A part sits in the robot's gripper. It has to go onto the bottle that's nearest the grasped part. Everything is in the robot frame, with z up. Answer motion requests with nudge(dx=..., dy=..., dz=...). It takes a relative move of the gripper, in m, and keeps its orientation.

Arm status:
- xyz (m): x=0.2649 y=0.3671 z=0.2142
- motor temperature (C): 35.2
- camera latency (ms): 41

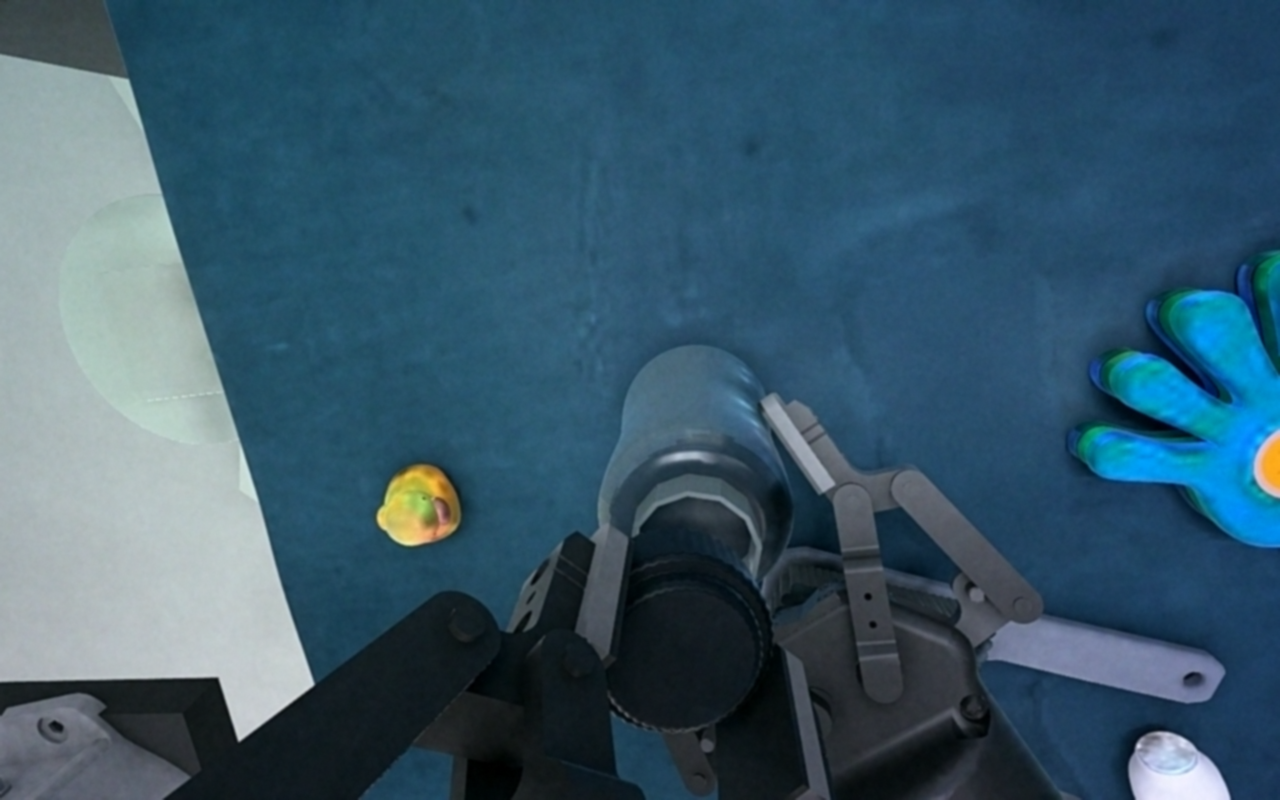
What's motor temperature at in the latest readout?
35.2 C
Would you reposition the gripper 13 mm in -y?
nudge(dx=0.0000, dy=-0.0130, dz=0.0000)
